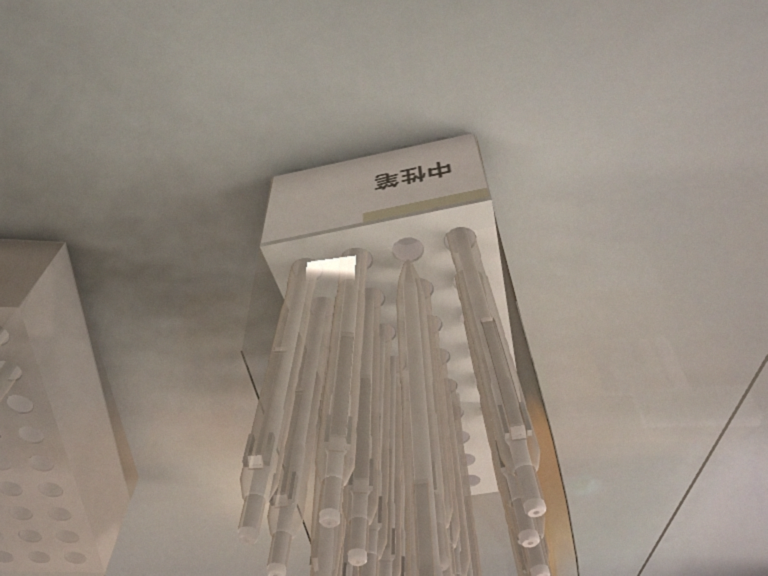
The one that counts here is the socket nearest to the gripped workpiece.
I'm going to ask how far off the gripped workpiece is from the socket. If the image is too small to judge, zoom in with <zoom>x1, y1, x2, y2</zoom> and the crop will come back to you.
<zoom>360, 210, 460, 310</zoom>
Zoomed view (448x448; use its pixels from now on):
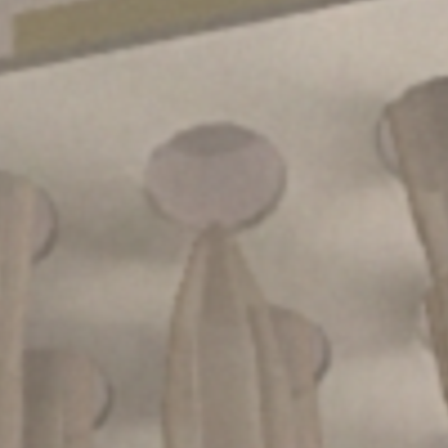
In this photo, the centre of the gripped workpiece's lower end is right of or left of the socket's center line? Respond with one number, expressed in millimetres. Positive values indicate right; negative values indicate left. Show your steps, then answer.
Leading end at (214, 221), socket at (215, 180)
Gap along the axis ≈ 1.4 mm
Pushed straight in, it lands at (213, 209)
Its miss has a component of 4.0 px left
Scale that way ≈ 13.73 px/mm
Offset = 4.0 / 13.73 = 0.3 mm
So: -0.3
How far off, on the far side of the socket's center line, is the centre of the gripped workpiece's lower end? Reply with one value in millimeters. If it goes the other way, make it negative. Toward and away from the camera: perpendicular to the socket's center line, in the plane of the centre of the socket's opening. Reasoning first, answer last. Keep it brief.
Leading end at (214, 221), socket at (215, 180)
Gap along the axis ≈ 1.4 mm
Pushed straight in, it lands at (213, 209)
Its miss has a component of 28.7 px away from the camera
Scale that way ≈ 10.71 px/mm
Offset = 28.7 / 10.71 = 2.7 mm
So: 2.7
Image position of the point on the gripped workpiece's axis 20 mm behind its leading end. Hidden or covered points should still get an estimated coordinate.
(227, 412)
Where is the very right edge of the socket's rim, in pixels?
(281, 175)
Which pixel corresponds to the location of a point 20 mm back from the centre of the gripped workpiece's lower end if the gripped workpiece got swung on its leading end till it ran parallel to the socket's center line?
(229, 408)
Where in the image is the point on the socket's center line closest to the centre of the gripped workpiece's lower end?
(216, 192)
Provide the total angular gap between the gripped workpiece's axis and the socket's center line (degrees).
1°
